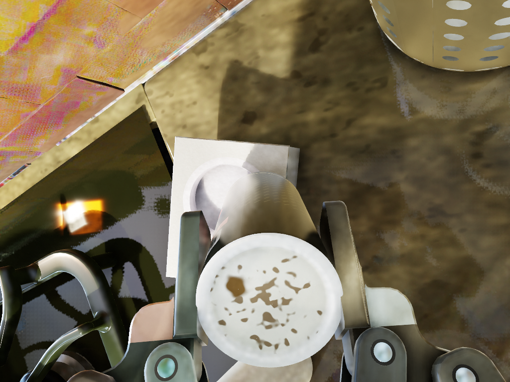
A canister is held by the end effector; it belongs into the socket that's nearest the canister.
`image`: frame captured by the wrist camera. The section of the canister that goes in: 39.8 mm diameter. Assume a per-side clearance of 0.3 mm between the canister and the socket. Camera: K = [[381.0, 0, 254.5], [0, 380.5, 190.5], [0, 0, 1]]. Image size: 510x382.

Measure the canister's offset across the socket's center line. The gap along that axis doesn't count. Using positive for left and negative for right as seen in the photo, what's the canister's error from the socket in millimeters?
-19.5 mm

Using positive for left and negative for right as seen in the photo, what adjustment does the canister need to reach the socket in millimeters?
+19.5 mm

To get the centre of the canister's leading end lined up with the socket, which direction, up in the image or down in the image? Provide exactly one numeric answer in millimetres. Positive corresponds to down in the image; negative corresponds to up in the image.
-2.7

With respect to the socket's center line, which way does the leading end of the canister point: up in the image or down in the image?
up

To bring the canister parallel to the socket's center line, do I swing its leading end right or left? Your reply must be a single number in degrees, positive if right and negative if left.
4

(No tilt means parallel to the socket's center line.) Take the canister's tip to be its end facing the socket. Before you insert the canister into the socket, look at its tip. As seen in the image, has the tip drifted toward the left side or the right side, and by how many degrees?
The left side, 4 degrees
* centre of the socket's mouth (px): (227, 202)
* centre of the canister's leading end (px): (263, 209)
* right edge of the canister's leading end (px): (302, 209)
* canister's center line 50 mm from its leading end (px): (264, 246)
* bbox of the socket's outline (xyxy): [189, 164, 265, 239]
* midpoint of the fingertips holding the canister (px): (263, 217)

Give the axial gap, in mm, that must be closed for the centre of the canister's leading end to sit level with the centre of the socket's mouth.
Unclear when looking along the axis: about 0 to 12 mm. A look from the side would settle it.
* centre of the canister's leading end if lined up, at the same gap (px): (224, 204)
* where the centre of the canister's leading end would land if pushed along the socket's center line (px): (264, 207)
